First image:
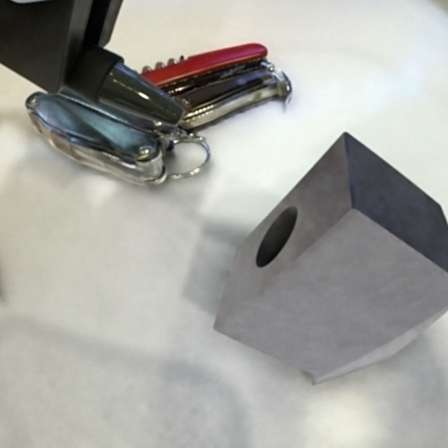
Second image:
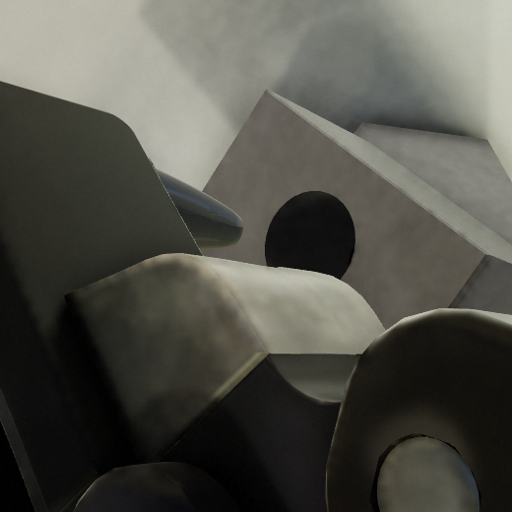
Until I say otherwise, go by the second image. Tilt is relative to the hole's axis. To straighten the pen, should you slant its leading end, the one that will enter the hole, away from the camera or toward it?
away

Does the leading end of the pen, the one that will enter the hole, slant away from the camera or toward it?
toward

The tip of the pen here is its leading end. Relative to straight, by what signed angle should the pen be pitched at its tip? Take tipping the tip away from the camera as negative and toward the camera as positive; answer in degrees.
-4°

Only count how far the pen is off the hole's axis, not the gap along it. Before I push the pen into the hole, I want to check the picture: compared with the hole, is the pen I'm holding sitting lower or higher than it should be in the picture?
lower

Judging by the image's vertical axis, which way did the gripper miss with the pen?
Down

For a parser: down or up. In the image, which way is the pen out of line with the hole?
down

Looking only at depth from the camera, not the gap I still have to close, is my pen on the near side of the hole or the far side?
It's on the near side.
